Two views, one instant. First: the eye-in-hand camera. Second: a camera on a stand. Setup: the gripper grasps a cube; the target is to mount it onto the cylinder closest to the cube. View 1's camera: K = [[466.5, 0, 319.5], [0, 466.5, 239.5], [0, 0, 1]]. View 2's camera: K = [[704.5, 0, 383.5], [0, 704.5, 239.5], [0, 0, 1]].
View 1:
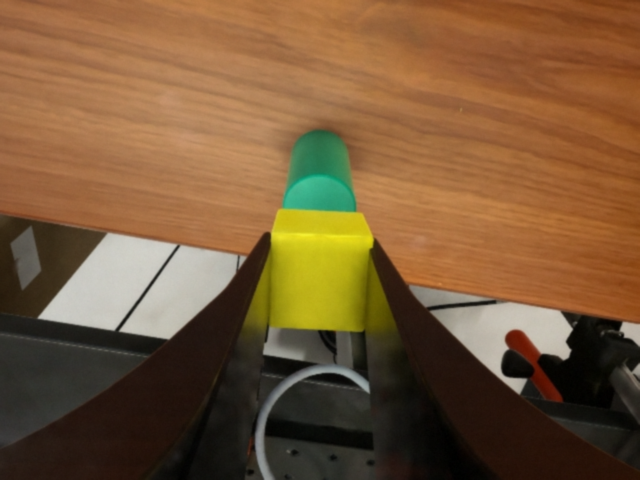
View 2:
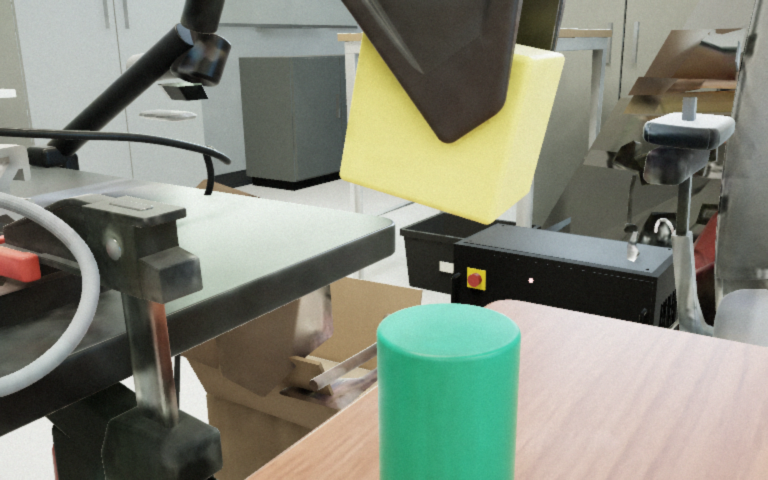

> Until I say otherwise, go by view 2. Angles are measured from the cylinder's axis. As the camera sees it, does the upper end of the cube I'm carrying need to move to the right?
No
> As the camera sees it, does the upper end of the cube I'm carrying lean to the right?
Yes
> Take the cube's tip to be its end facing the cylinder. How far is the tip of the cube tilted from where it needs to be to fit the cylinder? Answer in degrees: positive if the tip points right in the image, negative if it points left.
-11°
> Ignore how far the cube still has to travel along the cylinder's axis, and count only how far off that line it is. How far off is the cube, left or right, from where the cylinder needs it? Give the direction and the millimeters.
2.2 mm left
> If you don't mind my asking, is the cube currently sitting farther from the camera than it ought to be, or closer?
farther
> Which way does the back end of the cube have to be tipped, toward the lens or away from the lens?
Away from the lens
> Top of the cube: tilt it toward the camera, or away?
Away
